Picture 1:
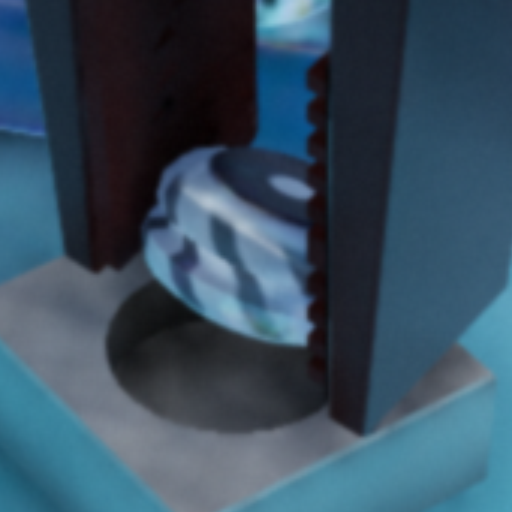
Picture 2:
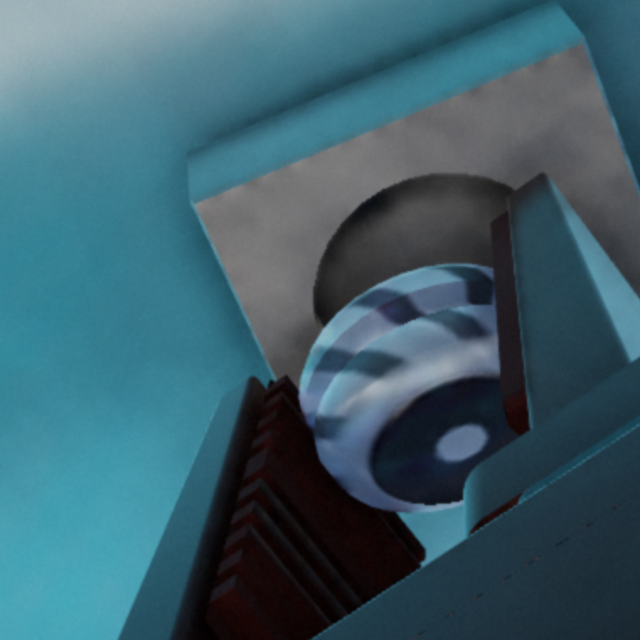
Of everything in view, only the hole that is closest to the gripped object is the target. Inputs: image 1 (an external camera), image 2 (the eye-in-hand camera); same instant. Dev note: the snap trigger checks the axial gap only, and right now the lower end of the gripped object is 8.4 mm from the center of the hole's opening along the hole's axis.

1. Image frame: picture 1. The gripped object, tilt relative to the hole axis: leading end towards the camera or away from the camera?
towards
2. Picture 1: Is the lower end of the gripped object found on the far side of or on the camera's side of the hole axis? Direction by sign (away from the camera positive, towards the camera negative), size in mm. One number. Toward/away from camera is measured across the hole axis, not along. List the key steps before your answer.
Picture 1: leading end at [247, 302], hole at [230, 345]
Picture 2: leading end at [416, 340], hole at [443, 295]
Let g be the gap along the axis, d the offset away from picture 1's camera, and s the offset to the right in picture 1
s ≈ 1.4 mm
In picture 1 it looks 4.0 mm out along the axis: 0.74 g + 0.68 d = 4.0
In picture 2 it looks -3.4 mm across the axis (right is positive): 0.81 d - 0.58 s = -3.4
Solving: g = 8.3 mm, d = -3.2 mm
Answer: -3.2
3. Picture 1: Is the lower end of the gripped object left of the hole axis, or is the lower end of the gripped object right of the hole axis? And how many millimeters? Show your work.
Leading end at [247, 302], hole at [230, 345]
Gap along the axis ≈ 8.4 mm
Pushed straight in, it lands at [244, 370]
Its miss has a component of 14.9 px right
Scale that way ≈ 10.81 px/mm
Offset = 14.9 / 10.81 = 1.4 mm
Answer: right, 1.4 mm
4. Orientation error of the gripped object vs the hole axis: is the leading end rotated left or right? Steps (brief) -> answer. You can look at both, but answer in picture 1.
Leading end at [247, 302]
10 mm back along its center line: [284, 206]
If it were straight, that would be at [250, 218]
The difference has a component of 33.8 px right
At about 11.24 px/mm, that's 33.8 / 11.24 = 3.0 mm
Its rear end leans asin(3.0 / 10) = 17° that way, so its leading end points left
Answer: left
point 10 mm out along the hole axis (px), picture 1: [233, 265]
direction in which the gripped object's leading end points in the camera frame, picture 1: [-0.33, 0.84, 0.43]
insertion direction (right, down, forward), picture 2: [-0.09, -0.36, 0.93]
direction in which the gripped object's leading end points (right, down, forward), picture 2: [-0.28, -0.67, 0.69]
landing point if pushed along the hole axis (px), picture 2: [404, 301]
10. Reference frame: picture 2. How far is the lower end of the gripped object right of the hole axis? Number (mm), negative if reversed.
-3.5
